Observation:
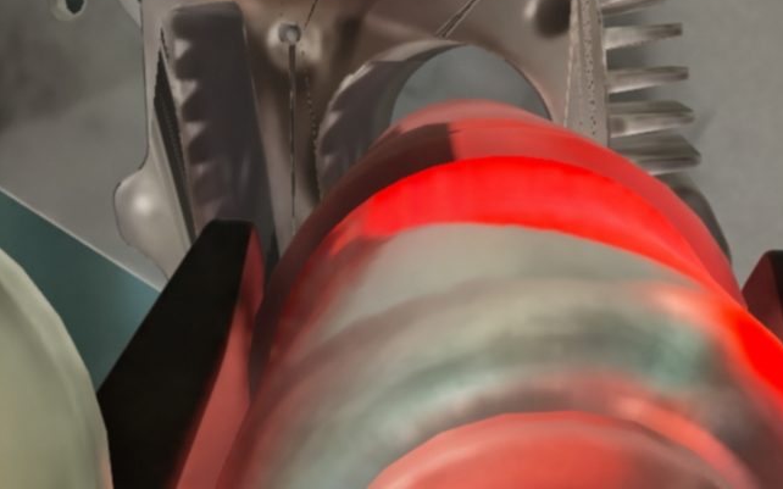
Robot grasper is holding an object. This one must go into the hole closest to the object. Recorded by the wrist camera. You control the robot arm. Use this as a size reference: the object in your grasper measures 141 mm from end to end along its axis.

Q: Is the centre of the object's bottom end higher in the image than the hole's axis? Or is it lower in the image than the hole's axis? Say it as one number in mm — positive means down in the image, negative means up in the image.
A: 9.9

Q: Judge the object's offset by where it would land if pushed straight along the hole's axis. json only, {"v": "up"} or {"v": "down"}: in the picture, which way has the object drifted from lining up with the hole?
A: {"v": "down"}

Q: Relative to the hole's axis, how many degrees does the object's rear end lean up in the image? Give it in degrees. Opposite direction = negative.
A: 0

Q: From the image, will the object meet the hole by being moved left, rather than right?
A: Yes

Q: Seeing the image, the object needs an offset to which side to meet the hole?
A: The left
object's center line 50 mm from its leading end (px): x=482, y=281
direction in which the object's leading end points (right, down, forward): [-0.03, -0.12, 0.99]
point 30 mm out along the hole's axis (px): x=408, y=178

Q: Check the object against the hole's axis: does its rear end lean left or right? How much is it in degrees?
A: right, 9 degrees
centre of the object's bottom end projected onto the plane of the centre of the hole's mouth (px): x=481, y=211
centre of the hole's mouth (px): x=436, y=161
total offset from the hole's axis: 13.5 mm
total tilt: 9 degrees
